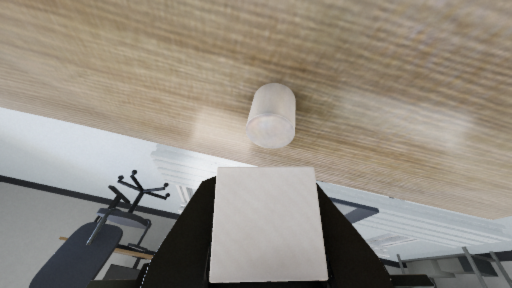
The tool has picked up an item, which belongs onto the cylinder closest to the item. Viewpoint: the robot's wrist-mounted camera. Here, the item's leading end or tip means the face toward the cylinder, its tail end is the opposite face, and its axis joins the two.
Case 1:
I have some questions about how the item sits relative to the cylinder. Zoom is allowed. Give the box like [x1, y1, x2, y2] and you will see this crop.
[150, 78, 360, 288]
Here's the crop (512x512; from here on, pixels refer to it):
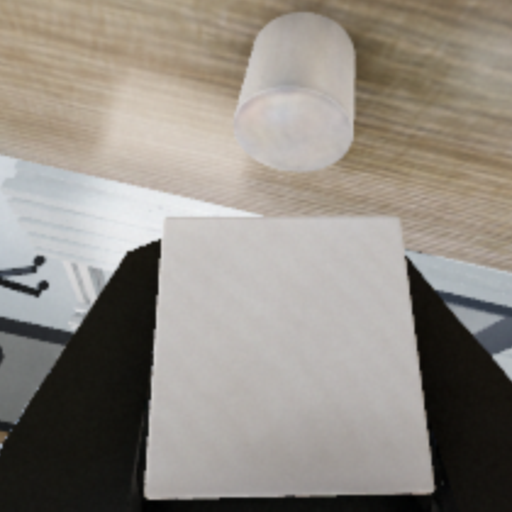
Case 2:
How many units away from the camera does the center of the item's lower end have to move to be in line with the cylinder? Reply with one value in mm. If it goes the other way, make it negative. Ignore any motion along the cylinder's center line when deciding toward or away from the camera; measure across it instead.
0
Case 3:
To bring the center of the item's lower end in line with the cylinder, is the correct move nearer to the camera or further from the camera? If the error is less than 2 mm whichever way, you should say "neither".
neither
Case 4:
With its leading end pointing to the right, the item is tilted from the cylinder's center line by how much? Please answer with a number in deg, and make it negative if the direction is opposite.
-9.7
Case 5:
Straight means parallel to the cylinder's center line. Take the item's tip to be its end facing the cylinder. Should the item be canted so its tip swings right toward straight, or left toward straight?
Right
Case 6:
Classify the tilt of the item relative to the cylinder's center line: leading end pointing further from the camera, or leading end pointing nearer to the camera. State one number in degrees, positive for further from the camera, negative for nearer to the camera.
-20.7
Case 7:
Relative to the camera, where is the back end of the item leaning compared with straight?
Away from the camera
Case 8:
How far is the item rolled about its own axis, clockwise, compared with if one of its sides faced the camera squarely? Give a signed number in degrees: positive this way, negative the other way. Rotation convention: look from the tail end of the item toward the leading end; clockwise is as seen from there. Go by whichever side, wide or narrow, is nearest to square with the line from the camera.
+4.2
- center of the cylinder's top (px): [291, 135]
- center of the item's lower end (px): [265, 247]
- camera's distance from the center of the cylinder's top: 10.2 cm
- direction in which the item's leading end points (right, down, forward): [-0.01, -0.95, 0.33]
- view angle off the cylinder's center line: 46.5°
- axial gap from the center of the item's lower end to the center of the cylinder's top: 31 mm
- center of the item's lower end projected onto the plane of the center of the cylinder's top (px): [283, 132]
